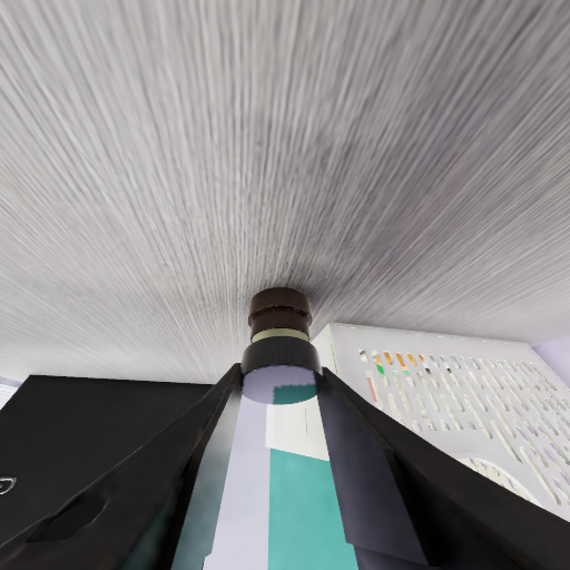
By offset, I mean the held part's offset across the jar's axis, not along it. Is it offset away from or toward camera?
Toward
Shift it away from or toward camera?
Away
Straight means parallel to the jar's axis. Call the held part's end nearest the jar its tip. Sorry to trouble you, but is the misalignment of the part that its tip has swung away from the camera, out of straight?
Yes
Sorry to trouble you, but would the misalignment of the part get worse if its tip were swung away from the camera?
Yes
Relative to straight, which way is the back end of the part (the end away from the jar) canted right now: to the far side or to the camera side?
Camera side
